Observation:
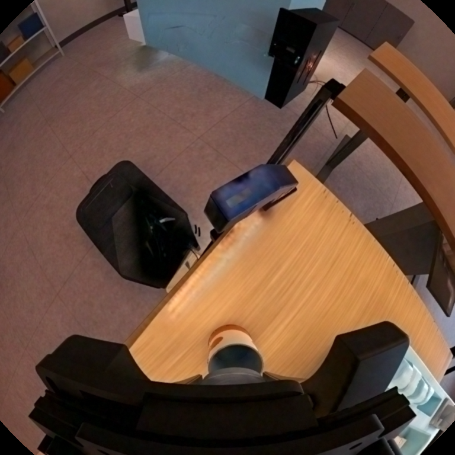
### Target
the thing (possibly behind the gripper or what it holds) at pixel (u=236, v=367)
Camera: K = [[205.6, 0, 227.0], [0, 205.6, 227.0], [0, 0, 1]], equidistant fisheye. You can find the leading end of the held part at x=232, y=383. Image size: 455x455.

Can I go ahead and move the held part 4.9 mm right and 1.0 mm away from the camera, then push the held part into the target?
Not yet. Tilt the held part's rear end 7° right and 26° toward the camera, pivoting on its leading end. Then make that move, and push it straight in.
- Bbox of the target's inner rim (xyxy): [209, 344, 261, 388]
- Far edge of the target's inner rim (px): x=240, y=388
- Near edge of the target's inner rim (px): x=231, y=345
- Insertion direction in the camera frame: [-0.07, 0.20, 0.98]
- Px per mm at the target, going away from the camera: 1.0
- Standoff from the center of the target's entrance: 24.9 mm
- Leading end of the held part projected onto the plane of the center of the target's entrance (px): x=229, y=368
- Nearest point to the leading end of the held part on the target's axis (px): x=240, y=383
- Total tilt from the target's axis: 27°
